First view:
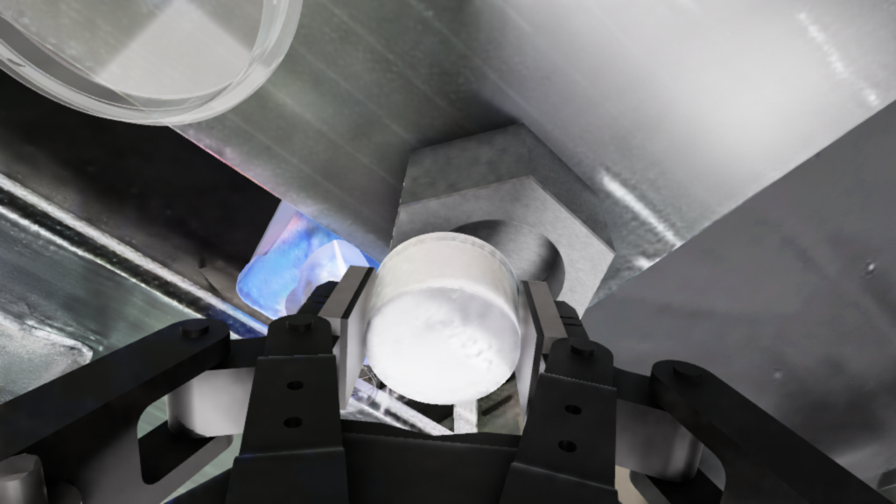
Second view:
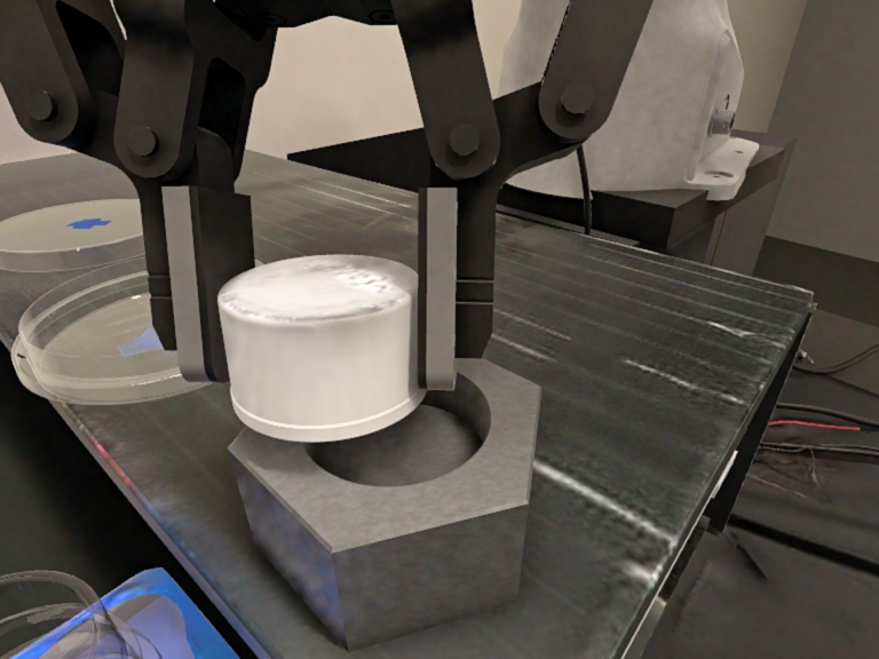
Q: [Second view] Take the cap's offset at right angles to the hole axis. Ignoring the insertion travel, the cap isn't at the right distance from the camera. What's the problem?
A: It's too far from the camera.
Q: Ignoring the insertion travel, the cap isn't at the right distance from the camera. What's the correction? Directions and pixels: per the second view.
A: Bring it closer to the camera.
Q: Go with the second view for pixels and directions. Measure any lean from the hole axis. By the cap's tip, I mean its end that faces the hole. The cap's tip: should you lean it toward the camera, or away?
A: away
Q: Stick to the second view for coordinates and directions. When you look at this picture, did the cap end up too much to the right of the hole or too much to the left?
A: left
